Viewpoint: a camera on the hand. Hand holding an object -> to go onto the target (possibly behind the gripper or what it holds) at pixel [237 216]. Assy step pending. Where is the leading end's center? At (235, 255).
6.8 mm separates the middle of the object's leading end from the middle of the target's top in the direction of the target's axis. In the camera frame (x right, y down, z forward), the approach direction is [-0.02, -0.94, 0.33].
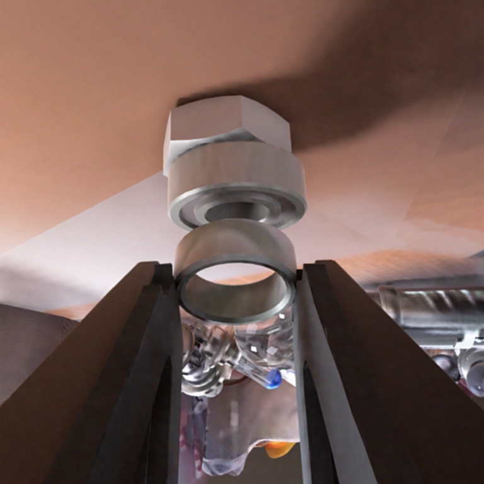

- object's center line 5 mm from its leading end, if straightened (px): (235, 288)

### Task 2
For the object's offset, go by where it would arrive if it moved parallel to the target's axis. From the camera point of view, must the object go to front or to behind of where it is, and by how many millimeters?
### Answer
To behind, 1 mm

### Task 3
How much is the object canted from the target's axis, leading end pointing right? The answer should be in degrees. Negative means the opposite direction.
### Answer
0
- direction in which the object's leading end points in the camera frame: [-0.03, -0.77, 0.63]
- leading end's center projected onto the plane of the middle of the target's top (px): (234, 212)
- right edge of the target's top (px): (307, 214)
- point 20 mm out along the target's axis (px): (240, 347)

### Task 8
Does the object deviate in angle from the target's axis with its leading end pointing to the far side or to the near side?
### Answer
far side

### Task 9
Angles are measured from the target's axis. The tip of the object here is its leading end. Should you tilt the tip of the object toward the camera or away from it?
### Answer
toward
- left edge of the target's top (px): (167, 217)
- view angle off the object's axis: 52 degrees
